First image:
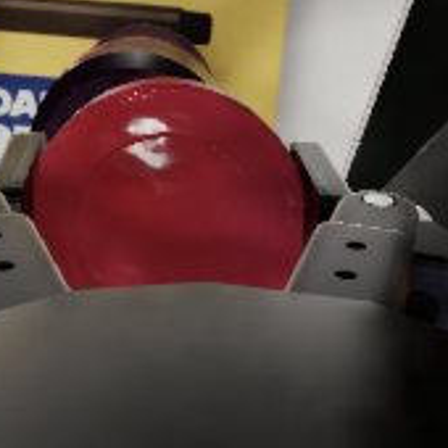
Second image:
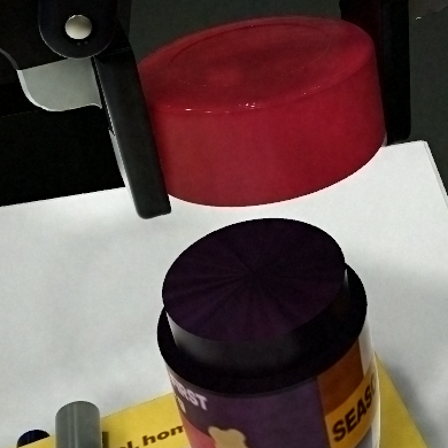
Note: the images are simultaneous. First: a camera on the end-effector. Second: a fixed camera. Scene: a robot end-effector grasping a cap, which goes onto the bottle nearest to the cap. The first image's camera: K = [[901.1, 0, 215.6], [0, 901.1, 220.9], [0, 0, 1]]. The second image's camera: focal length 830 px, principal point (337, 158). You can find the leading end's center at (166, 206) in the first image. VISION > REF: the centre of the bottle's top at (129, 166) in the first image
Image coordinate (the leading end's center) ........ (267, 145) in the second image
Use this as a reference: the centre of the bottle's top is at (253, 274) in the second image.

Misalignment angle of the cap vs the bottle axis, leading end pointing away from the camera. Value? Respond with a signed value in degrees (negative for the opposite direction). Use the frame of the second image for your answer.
-5

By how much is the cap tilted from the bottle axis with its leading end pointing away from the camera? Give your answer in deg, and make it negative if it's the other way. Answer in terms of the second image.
-5

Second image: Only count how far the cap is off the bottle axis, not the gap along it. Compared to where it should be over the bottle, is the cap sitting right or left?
right

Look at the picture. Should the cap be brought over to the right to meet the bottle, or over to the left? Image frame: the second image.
left

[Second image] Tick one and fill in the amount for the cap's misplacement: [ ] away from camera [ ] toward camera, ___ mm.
Away from camera, 1.4 mm

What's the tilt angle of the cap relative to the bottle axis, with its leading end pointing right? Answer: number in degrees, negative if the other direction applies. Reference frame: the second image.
0
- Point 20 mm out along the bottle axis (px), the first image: (124, 188)
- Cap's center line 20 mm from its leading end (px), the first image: (167, 227)
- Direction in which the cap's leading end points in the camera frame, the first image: [-0.06, -0.20, 0.98]
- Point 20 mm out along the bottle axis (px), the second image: (237, 203)
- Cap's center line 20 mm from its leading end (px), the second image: (250, 55)
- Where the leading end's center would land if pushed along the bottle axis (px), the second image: (290, 262)
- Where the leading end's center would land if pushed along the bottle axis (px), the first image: (168, 168)
